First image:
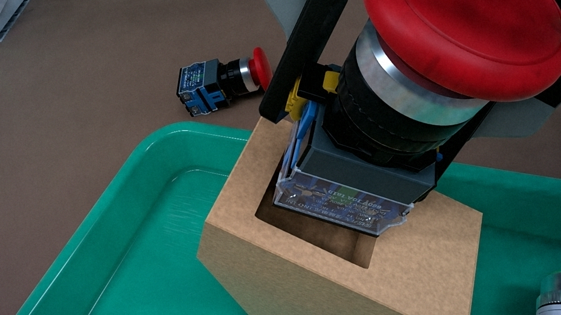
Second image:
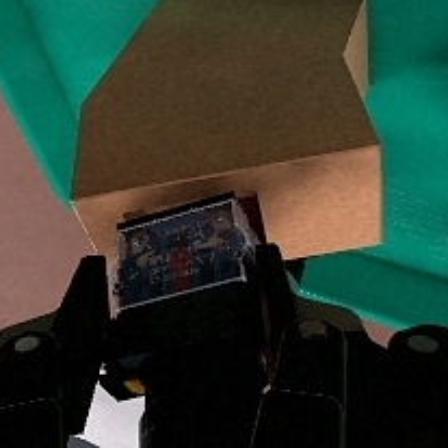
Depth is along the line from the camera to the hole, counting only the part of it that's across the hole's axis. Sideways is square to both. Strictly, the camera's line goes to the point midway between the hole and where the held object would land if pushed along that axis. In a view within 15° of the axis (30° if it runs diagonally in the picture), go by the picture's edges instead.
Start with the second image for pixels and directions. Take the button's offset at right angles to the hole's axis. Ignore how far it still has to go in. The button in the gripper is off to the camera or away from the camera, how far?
To the camera, 5.1 mm.
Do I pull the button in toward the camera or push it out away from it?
Push it out away from the camera, 5.1 mm.
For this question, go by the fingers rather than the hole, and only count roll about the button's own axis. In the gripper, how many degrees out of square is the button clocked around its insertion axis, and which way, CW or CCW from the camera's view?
16° CCW
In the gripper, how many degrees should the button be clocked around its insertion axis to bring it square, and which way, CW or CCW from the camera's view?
16° CW
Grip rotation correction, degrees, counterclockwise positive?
-16°
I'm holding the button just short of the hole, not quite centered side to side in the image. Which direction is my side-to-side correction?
Rightward.
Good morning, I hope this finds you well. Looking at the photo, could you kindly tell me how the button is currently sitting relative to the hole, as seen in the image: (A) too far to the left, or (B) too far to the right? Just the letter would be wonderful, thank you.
A
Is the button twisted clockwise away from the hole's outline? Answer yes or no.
No
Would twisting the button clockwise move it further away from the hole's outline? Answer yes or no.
No
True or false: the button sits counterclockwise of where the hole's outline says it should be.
True.
